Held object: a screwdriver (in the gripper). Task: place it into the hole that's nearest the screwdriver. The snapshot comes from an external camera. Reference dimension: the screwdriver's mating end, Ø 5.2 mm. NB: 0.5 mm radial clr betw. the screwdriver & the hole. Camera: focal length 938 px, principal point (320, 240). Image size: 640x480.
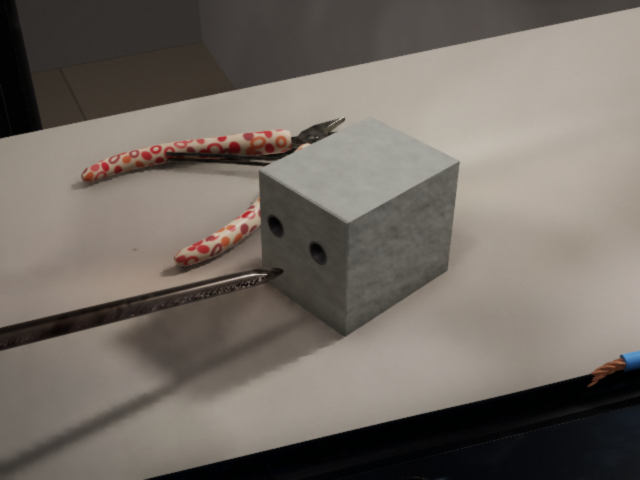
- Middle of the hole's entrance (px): (317, 253)
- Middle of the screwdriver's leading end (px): (282, 271)
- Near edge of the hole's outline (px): (323, 250)
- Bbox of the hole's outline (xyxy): [310, 243, 325, 263]
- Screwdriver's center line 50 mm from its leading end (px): (119, 310)
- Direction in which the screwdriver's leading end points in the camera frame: [0.77, -0.18, 0.61]
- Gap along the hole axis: 13 mm
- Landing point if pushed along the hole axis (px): (315, 252)
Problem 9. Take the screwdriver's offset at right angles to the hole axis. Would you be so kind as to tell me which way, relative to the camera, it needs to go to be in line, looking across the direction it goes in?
Toward the camera
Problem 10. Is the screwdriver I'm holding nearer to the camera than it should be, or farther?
It's farther than it should be.
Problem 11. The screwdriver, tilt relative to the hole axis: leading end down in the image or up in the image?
Down
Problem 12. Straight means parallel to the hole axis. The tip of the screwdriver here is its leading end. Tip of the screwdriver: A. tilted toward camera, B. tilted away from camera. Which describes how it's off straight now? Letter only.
B
